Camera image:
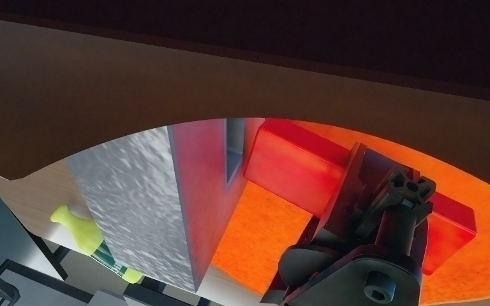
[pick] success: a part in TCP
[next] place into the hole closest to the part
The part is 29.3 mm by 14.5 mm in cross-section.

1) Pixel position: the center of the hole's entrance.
[235, 137]
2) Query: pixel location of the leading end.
[255, 145]
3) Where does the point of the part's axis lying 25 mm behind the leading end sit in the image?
[307, 171]
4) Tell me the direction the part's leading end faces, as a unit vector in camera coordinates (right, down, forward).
[-0.87, -0.45, 0.20]
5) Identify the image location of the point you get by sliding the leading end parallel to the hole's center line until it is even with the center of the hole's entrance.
[247, 143]
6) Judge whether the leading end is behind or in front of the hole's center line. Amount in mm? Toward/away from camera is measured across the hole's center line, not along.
22.4 mm behind
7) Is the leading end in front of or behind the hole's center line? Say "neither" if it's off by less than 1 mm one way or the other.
Behind
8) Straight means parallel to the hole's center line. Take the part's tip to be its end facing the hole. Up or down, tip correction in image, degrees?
Down 12°
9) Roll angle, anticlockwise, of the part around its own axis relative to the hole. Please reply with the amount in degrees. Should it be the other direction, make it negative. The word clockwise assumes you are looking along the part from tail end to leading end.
-8
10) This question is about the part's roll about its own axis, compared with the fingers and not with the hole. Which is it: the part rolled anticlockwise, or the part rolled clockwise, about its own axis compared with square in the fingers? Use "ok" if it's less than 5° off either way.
Clockwise
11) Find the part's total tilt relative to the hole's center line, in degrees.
12
